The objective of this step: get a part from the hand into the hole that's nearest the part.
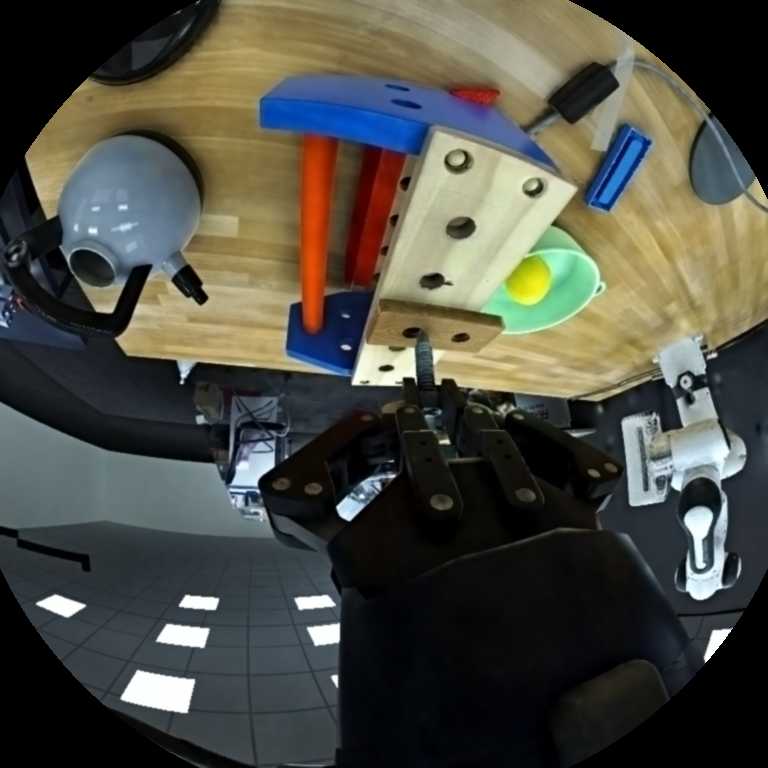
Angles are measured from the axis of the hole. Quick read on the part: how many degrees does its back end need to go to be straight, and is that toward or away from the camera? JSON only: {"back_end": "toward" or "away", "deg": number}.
{"back_end": "away", "deg": 4.7}
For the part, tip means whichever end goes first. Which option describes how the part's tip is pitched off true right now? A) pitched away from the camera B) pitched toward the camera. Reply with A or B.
A
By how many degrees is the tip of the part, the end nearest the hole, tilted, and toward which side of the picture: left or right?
3.3° to the right
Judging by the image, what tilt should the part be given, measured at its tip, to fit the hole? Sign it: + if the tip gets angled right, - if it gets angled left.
-3.3°
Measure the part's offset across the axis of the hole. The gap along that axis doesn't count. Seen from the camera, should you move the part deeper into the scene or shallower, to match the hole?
Shallower
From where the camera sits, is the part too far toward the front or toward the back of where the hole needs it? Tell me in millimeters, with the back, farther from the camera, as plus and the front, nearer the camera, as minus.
+2.4 mm
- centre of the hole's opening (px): (412, 333)
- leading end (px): (422, 336)
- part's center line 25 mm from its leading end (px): (424, 370)
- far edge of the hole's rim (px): (413, 337)
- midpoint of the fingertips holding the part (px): (426, 393)
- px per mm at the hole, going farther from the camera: 0.8
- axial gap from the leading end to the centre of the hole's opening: 2.2 mm
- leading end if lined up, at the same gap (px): (412, 335)
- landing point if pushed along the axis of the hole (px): (422, 333)
